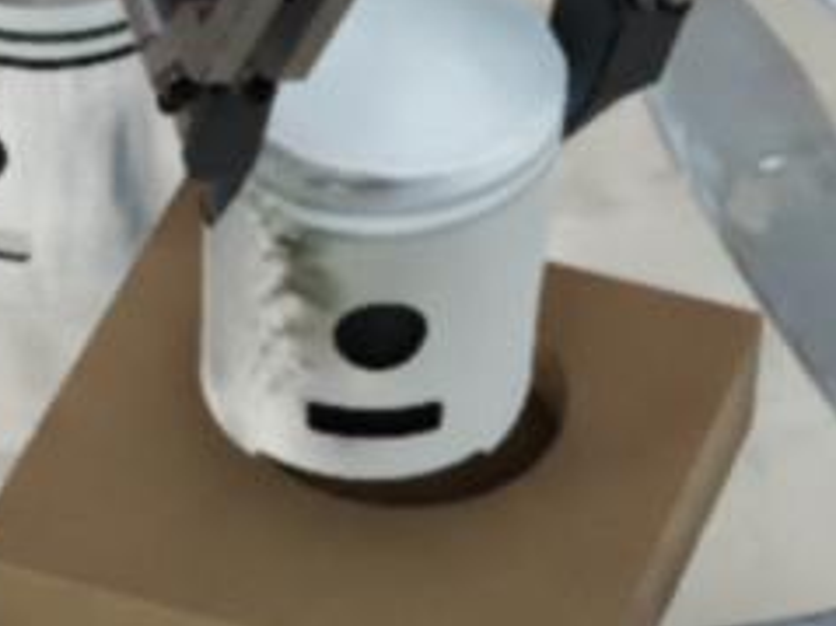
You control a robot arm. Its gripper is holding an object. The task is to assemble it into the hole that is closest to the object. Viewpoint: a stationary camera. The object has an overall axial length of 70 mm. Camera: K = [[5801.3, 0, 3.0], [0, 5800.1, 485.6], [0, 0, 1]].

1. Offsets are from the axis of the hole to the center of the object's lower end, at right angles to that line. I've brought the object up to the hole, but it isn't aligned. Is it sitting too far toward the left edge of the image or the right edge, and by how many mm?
The left edge, 6.6 mm
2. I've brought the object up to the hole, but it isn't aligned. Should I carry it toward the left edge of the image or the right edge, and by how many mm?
The right edge, 6.6 mm
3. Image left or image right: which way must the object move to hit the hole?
Image right
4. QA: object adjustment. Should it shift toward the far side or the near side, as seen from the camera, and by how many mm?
Far side, 6.9 mm
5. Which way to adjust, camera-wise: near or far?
Far.
